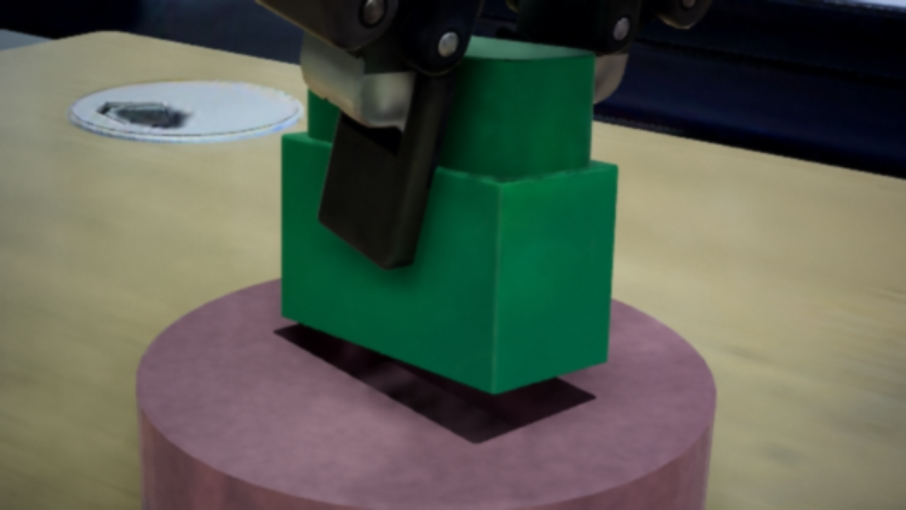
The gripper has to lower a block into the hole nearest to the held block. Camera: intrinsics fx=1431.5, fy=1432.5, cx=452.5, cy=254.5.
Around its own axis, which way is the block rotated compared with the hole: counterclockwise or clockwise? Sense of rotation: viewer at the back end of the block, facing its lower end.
counterclockwise

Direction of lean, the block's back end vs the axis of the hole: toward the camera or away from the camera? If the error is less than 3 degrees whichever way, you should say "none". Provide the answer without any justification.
away

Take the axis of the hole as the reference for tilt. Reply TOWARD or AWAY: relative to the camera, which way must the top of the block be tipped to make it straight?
TOWARD
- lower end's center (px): (437, 337)
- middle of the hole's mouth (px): (427, 362)
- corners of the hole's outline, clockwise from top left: (270, 331), (389, 297), (598, 397), (475, 445)
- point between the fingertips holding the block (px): (436, 227)
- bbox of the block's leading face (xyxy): [278, 291, 609, 395]
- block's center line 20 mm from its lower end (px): (440, 239)
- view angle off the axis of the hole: 66 degrees
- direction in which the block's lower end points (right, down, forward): [-0.03, 0.97, 0.24]
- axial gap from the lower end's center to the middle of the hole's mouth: 5.8 mm
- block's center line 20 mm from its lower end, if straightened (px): (440, 242)
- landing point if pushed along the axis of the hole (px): (436, 364)
